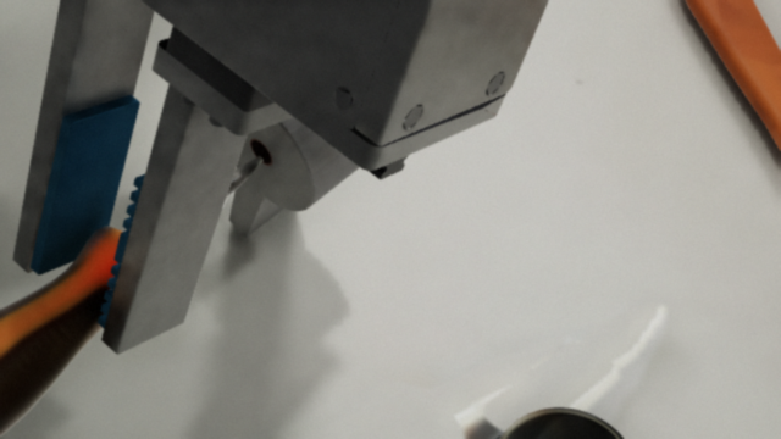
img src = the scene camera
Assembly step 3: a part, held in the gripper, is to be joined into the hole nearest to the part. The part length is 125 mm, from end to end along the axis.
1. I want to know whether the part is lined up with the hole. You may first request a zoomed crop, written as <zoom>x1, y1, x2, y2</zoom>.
<zoom>200, 90, 330, 220</zoom>
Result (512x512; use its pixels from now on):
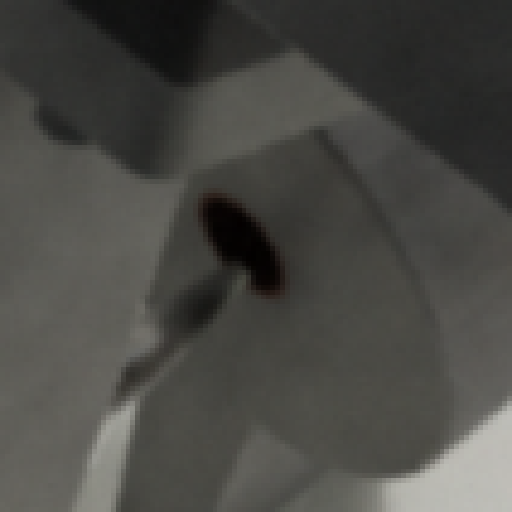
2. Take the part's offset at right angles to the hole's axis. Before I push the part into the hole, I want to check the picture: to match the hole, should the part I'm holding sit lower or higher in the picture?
higher
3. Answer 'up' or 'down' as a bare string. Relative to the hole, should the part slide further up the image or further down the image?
up
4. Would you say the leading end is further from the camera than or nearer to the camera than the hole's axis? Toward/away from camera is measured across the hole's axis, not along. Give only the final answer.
Further
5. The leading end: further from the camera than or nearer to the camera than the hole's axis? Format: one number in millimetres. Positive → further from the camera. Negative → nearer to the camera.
+1.3
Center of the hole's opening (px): (242, 245)
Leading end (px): (241, 270)
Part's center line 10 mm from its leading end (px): (132, 357)
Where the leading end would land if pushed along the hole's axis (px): (247, 265)
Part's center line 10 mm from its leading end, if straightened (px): (130, 353)
